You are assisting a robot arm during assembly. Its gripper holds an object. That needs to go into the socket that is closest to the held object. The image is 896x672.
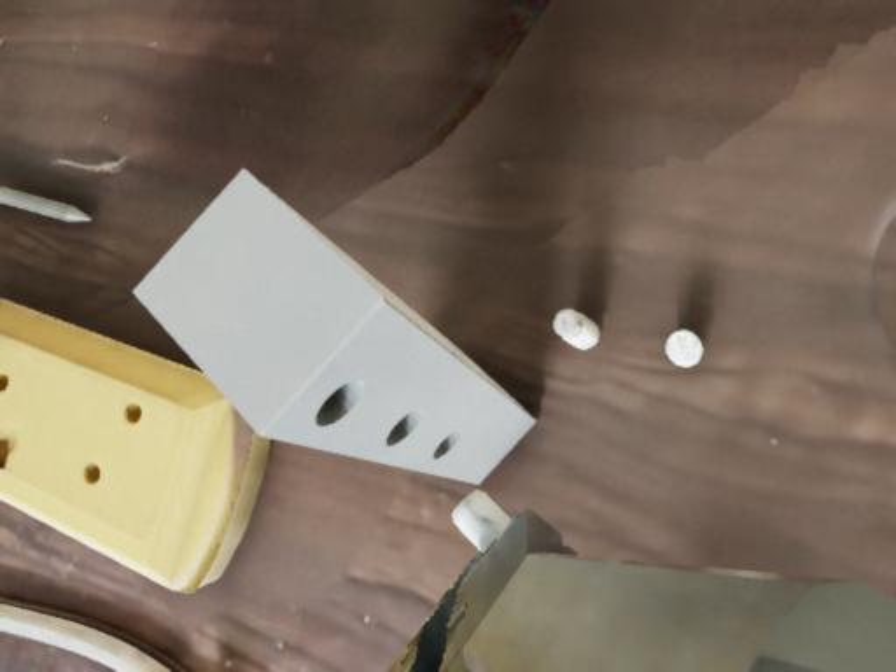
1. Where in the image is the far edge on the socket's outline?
(410, 433)
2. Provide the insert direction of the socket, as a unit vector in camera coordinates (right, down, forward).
[-0.69, -0.63, 0.36]
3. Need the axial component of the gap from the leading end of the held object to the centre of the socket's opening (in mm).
19.7
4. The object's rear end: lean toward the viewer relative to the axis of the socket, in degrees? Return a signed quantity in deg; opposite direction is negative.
4
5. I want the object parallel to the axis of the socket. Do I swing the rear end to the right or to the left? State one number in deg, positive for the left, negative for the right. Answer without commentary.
-1
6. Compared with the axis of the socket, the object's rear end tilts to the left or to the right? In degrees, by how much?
1 degree left
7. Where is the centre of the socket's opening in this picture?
(404, 427)
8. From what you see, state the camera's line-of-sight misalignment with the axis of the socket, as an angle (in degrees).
71
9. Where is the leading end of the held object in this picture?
(466, 504)
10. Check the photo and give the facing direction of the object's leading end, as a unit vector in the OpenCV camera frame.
[-0.66, -0.62, 0.43]
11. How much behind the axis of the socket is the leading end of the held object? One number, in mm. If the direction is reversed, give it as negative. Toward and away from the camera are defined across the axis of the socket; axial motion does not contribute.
-9.7
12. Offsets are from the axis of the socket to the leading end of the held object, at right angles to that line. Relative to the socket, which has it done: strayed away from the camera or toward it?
toward
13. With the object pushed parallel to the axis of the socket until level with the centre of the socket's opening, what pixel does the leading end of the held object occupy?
(384, 421)
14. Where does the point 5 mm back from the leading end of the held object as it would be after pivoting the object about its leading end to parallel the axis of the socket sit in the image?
(488, 526)
